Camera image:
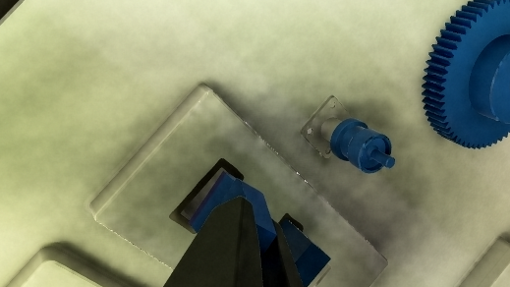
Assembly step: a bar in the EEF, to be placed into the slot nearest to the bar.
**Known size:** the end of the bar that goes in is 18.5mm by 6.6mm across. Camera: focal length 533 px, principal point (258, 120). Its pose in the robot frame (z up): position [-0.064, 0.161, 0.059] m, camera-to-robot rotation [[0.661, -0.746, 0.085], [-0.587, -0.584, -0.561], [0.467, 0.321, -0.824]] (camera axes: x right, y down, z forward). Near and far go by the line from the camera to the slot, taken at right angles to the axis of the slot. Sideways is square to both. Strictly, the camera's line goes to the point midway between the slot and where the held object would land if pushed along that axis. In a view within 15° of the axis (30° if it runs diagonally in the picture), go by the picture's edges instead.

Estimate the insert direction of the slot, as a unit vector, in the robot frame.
[0.00, 0.00, -1.00]
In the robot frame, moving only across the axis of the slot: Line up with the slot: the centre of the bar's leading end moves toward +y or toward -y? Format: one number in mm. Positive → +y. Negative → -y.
-2.5
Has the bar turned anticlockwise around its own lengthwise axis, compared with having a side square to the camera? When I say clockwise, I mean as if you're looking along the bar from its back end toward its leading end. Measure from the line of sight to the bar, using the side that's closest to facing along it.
yes
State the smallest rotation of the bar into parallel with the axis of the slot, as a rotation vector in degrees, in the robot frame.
[0, -1, 0]
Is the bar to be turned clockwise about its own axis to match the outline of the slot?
yes
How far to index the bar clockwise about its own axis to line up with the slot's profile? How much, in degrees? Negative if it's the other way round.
9
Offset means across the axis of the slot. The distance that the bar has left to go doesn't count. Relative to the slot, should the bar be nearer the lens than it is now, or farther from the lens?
Farther
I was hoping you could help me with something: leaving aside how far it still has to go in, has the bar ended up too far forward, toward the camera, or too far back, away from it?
forward
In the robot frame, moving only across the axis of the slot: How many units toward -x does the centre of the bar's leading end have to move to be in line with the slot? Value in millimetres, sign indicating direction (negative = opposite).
0.7
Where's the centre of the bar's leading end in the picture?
(213, 200)
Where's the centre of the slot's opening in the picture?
(208, 196)
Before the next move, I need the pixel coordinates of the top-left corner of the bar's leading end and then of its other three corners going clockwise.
(223, 170), (238, 179), (204, 230), (188, 222)
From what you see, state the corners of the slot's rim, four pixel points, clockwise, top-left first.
(221, 166), (236, 179), (195, 225), (179, 214)
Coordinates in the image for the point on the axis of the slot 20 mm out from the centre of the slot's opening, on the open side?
(235, 227)
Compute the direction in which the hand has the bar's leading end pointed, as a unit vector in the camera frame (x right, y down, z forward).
[-0.48, -0.32, 0.82]
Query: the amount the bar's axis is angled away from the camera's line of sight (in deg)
37
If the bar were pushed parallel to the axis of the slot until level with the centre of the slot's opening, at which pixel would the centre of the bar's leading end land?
(204, 190)
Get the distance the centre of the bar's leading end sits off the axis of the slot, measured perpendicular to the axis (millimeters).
2.6
